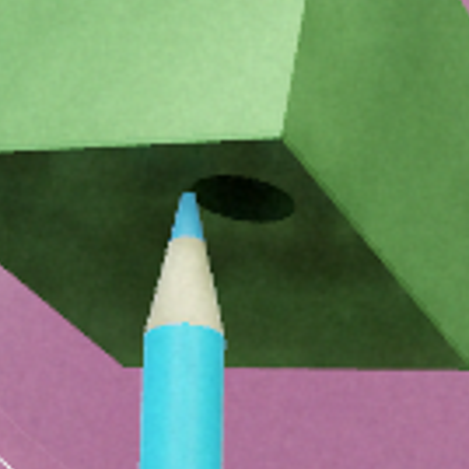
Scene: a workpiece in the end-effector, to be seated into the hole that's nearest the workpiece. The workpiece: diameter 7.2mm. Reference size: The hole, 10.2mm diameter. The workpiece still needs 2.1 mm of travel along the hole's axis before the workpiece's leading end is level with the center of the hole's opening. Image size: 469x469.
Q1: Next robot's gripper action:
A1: Tilt the workpiece's rear end 9° left, pivoting on its leading end. Shift the workpiece 5 mm right and 4 mm away from the camera. Then push it straight in.
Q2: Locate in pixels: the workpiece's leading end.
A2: (188,192)
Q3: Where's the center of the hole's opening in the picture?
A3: (242,199)
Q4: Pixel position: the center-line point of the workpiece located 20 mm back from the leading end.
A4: (182,396)
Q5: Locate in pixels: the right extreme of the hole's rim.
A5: (295,209)
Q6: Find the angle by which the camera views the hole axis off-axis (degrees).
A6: 66°
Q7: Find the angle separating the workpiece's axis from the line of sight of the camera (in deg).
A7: 65°
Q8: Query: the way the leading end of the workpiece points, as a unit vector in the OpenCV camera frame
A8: [0.03, -0.92, 0.40]
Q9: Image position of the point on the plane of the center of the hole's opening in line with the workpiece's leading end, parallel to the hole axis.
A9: (192,171)
